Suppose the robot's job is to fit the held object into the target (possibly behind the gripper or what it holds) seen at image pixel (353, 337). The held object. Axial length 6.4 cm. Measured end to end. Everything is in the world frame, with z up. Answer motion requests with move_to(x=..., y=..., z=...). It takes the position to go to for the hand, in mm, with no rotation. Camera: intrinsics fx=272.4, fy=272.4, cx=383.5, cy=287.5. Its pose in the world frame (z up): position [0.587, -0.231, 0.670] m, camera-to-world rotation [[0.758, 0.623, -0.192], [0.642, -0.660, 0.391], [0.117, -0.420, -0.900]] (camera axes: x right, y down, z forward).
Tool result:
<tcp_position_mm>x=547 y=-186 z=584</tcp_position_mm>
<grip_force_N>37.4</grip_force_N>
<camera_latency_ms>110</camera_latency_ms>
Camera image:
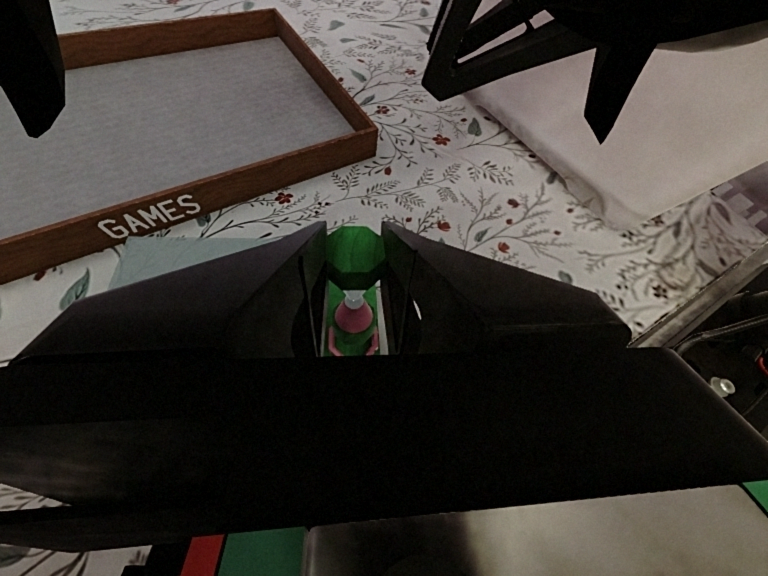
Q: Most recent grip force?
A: 37.4 N
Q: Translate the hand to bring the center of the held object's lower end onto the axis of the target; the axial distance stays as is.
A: move_to(x=546, y=-184, z=584)
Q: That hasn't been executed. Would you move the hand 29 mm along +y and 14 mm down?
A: move_to(x=547, y=-157, z=570)
